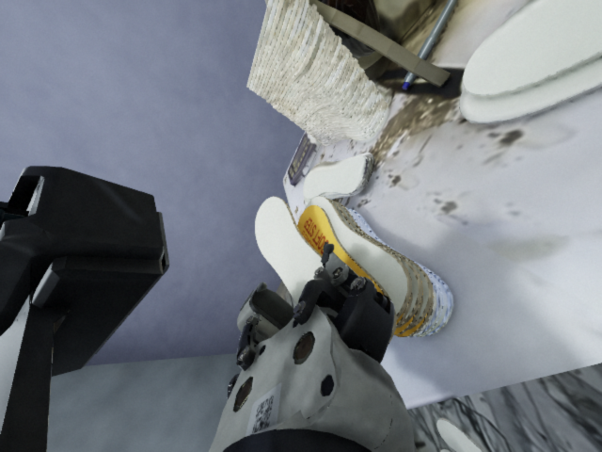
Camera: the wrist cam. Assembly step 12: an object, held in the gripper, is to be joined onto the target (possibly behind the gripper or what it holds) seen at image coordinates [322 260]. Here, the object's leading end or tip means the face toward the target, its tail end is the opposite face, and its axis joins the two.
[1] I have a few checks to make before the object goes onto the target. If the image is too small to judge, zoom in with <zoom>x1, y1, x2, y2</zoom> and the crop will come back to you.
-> <zoom>230, 120, 510, 400</zoom>
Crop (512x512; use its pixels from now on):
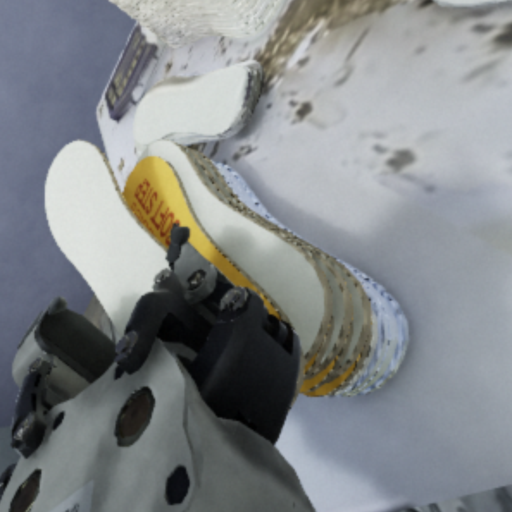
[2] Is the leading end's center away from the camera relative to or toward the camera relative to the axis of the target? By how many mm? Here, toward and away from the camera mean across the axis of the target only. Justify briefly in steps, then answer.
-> Leading end at x=103, y=238, target at x=169, y=256
Gap along the axis ≈ 32.3 mm
Pushed straight on, it lands at x=145, y=245
Its miss has a component of 25.0 px away from the camera
Scale that way ≈ 0.82 px/mm
Offset = 25.0 / 0.82 = 30.5 mm
Final answer: away, 30.5 mm
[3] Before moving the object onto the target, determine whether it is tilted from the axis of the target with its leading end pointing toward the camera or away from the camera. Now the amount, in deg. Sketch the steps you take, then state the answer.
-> If it were straight, the object would be seen about 67° from end-on
It's seen about 51° from end-on
Its tail end leans 67 - 51 = 16° toward the camera, so its leading end points away from the camera
Final answer: away, 16°
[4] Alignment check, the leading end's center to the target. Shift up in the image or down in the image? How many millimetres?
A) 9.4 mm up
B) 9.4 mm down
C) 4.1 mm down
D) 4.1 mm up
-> C
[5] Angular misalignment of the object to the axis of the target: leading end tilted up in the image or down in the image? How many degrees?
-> up, 1°
